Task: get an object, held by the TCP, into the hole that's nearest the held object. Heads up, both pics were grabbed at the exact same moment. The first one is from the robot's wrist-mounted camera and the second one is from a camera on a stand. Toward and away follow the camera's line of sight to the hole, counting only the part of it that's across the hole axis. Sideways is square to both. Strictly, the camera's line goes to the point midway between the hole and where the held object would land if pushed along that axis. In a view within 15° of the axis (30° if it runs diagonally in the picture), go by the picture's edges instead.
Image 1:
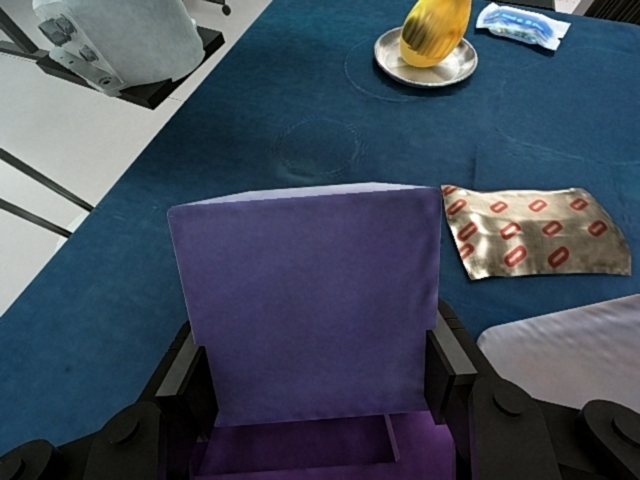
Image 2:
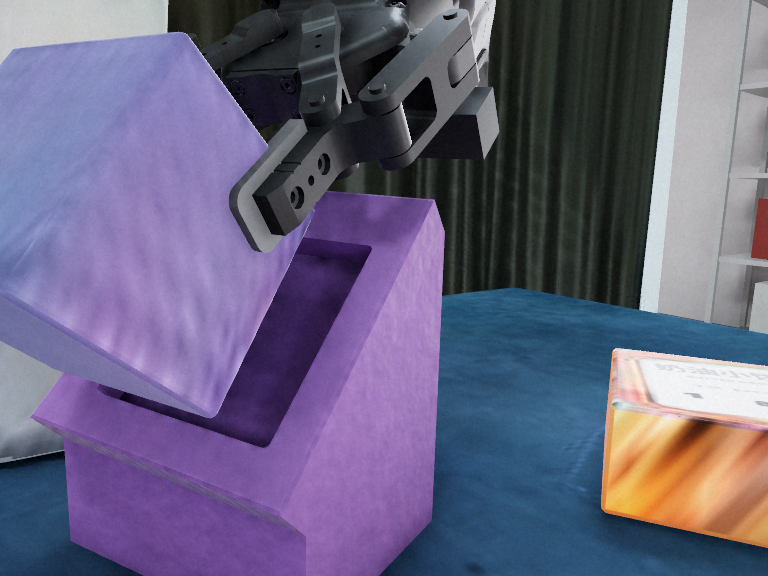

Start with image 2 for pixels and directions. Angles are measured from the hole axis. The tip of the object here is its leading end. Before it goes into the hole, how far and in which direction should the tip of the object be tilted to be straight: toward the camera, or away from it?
2° toward the camera
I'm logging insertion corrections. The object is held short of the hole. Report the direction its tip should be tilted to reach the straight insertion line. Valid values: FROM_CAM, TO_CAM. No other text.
TO_CAM
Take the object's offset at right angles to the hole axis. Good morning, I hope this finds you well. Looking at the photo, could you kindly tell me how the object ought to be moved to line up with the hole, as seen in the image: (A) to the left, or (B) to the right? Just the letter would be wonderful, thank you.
B
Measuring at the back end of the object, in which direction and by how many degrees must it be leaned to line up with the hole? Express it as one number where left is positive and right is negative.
-7°
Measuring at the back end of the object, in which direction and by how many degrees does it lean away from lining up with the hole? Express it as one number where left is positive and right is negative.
+7°
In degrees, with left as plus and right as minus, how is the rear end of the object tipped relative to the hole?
+7°
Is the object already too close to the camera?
No
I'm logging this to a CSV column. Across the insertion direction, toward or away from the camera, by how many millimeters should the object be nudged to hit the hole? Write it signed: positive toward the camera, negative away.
10
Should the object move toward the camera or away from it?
toward
